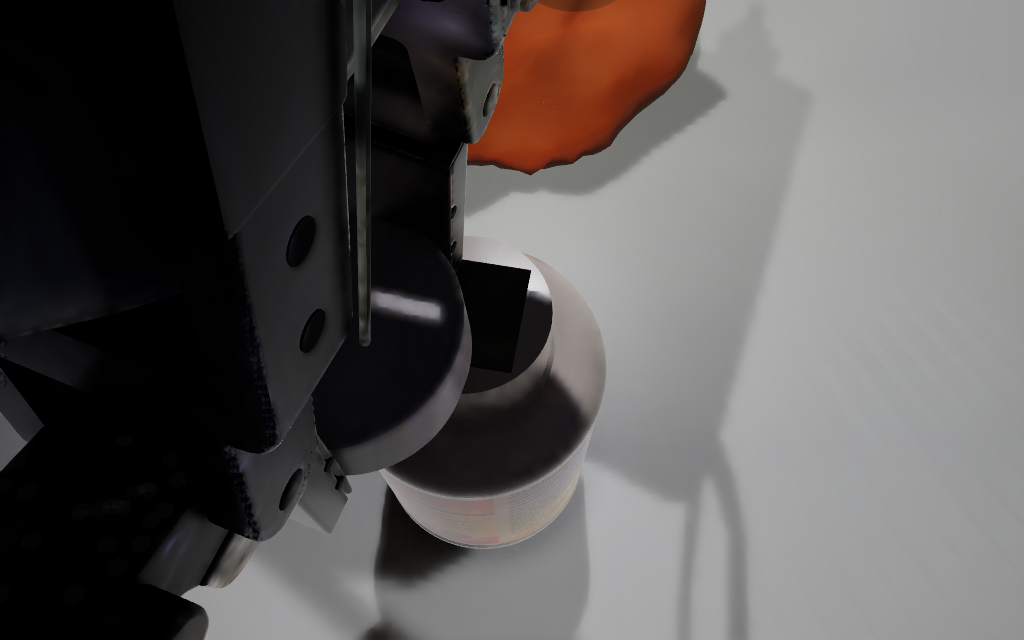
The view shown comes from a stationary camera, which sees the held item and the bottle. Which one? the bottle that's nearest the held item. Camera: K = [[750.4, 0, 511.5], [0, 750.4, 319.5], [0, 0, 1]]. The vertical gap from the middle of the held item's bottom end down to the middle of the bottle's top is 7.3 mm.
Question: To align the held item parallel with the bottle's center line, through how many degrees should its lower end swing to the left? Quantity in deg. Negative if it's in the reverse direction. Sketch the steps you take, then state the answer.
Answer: Lower end at x=356, y=367
10 mm back along its center line: x=340, y=340
If it were straight, that would be at x=344, y=343
The difference has a component of 2.4 px to the left
At about 6.68 px/mm, that's 2.4 / 6.68 = 0.4 mm
Its top leans asin(0.4 / 10) = 2° that way, so its lower end points to the right
So: 2
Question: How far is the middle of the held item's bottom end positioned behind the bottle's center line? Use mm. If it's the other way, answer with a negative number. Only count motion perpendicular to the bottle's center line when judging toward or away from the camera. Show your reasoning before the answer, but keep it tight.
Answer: Lower end at x=356, y=367, bottle at x=464, y=310
Gap along the axis ≈ 7.3 mm
Pushed straight on, it lands at x=365, y=383
Its miss has a component of 40.2 px toward the viewer
Scale that way ≈ 5.12 px/mm
Offset = 40.2 / 5.12 = 7.9 mm
So: -7.9
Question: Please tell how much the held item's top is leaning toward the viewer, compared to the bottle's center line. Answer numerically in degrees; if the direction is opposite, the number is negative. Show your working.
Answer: If it were straight, the held item would be seen about 25° from end-on
It's seen about 29° from end-on
Its top leans 29 - 25 = 4° away from the viewer, so its lower end points toward the viewer
So: -4
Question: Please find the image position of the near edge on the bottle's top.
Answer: x=492, y=390
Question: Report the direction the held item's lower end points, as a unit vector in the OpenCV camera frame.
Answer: [0.06, 0.47, 0.88]
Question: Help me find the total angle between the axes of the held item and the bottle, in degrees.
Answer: 4
